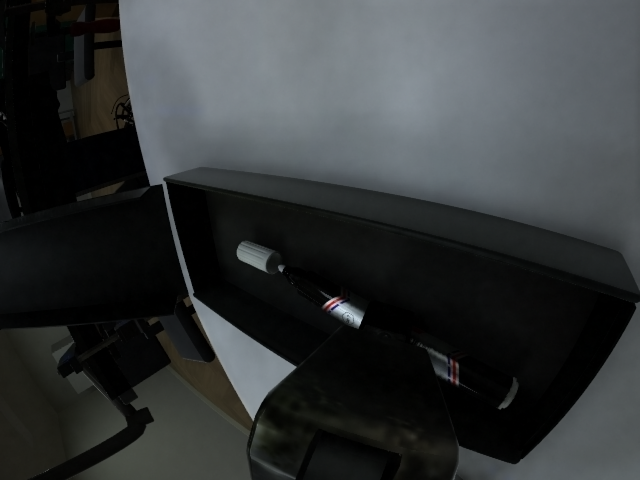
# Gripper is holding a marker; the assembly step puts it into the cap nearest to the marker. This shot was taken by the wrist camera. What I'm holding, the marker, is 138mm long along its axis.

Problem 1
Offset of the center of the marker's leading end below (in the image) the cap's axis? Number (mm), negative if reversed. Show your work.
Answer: Leading end at x=278, y=266, cap at x=274, y=263
Gap along the axis ≈ 2.3 mm
Pushed straight in, it lands at x=275, y=264
Its miss has a component of 1.3 px down in the image
Scale that way ≈ 1.74 px/mm
Offset = 1.3 / 1.74 = 0.7 mm
Final answer: 0.7
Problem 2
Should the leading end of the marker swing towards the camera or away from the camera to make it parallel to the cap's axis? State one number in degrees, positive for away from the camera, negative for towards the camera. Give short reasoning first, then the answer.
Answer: If it were straight, the marker would be seen about 50° from end-on
It's seen about 55° from end-on
Its tail end leans 55 - 50 = 5° away from the camera, so its leading end points towards the camera
Final answer: 5
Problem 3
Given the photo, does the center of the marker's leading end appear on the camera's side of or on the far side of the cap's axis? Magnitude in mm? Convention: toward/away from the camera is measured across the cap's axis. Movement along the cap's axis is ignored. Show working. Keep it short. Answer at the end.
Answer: Leading end at x=278, y=266, cap at x=274, y=263
Gap along the axis ≈ 2.3 mm
Pushed straight in, it lands at x=275, y=264
Its miss has a component of 1.8 px away from the camera
Scale that way ≈ 1.14 px/mm
Offset = 1.8 / 1.14 = 1.6 mm
Final answer: Far side, 1.6 mm
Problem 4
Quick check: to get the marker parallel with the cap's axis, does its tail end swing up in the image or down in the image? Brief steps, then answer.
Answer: Leading end at x=278, y=266
50 mm back along its center line: x=350, y=309
If it were straight, that would be at x=353, y=295
The difference has a component of 14.0 px down in the image
At about 2.06 px/mm, that's 14.0 / 2.06 = 6.8 mm
Its tail end leans asin(6.8 / 50) = 8° that way, so its leading end points up in the image
Final answer: Up
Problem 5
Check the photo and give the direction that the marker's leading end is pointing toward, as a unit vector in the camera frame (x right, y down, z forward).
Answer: [-0.77, -0.38, 0.51]
